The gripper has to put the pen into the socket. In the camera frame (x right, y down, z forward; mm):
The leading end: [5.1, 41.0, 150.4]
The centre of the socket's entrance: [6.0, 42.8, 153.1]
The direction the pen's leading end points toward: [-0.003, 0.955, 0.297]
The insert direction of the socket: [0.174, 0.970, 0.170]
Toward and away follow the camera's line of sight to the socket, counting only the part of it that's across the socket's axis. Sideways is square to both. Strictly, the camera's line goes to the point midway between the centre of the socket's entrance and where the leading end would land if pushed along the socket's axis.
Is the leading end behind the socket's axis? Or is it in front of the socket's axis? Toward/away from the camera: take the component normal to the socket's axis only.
in front
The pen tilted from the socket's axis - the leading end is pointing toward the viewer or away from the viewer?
away
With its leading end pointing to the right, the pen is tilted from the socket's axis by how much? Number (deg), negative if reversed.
-10
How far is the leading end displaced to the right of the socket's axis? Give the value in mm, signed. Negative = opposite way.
-0.6
